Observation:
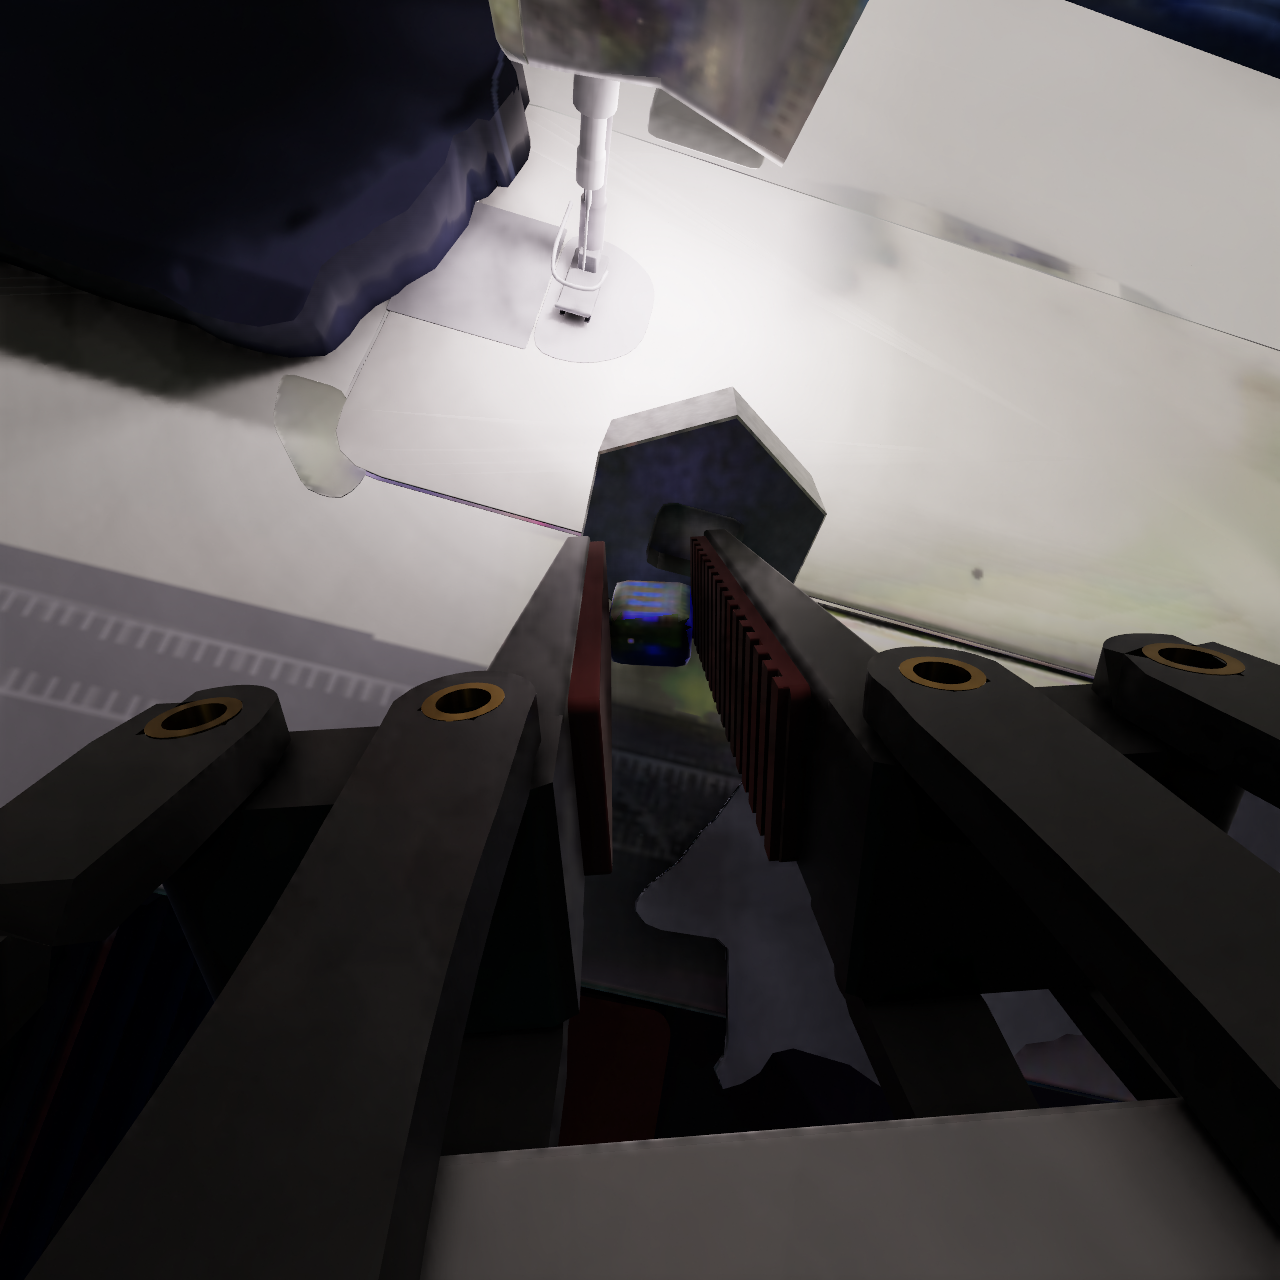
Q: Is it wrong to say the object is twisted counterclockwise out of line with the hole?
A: No
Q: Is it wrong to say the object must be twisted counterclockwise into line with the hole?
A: Yes
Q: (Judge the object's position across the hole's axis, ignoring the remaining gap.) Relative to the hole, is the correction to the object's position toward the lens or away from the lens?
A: Toward the lens
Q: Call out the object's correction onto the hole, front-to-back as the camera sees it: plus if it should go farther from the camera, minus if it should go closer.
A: -6.1 mm
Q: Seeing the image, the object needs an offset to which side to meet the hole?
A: The right
